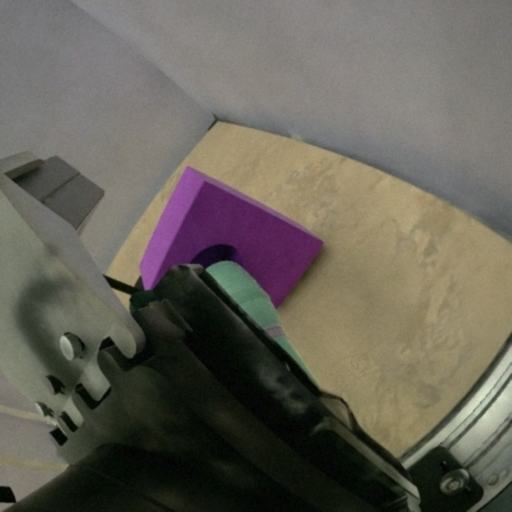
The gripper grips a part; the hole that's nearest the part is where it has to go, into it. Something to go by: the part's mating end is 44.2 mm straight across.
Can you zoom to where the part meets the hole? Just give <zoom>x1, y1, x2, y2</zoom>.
<zoom>150, 220, 260, 330</zoom>
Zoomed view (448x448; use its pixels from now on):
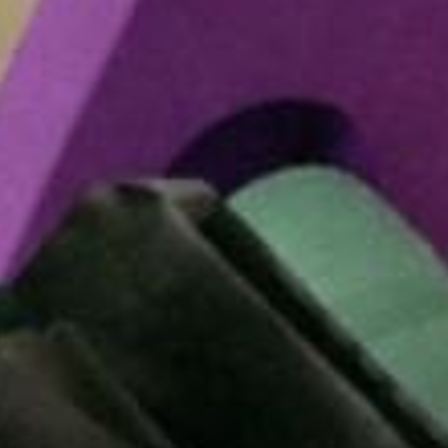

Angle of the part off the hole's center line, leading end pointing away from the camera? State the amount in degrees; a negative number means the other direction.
-8

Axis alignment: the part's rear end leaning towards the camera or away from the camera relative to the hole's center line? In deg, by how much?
away, 8 degrees

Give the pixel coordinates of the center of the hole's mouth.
(267, 207)

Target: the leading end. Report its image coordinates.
(275, 229)

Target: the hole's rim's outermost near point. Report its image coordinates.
(213, 123)

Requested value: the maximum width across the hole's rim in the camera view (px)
250 px

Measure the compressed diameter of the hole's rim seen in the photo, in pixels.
183 px

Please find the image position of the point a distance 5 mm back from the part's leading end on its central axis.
(286, 248)

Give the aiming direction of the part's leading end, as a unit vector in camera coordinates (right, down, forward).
[-0.49, -0.65, 0.59]

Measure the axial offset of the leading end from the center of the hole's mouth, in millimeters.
6.2 mm

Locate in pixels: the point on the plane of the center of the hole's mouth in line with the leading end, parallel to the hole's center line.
(262, 210)
